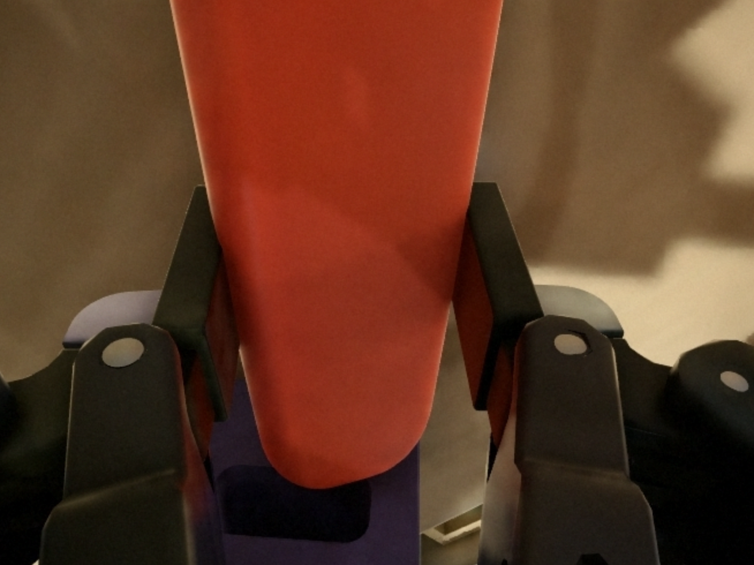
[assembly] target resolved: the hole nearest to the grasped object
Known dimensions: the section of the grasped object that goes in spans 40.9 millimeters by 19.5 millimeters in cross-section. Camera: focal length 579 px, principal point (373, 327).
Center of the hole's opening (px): (290, 501)
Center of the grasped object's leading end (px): (344, 457)
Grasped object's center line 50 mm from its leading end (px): (343, 305)
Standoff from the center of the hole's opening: 1.16 cm
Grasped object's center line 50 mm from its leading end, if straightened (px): (344, 304)
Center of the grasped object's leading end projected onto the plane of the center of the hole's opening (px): (344, 483)
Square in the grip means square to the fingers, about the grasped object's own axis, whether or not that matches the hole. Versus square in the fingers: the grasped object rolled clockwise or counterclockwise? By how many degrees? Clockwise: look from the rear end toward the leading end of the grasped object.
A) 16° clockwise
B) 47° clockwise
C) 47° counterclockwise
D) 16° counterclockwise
D
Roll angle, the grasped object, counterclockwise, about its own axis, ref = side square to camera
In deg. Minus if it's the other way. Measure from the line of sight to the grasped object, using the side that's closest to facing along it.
+17
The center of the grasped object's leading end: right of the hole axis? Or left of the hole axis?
Right
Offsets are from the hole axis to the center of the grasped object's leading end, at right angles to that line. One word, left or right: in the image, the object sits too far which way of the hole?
right
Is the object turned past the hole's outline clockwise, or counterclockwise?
counterclockwise
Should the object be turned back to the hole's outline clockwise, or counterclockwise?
clockwise
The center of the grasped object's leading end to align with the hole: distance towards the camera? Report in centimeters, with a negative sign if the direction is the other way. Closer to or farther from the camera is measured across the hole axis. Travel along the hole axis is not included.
+0.38
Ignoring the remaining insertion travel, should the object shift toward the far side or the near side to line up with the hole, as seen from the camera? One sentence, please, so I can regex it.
It should shift toward the near side.
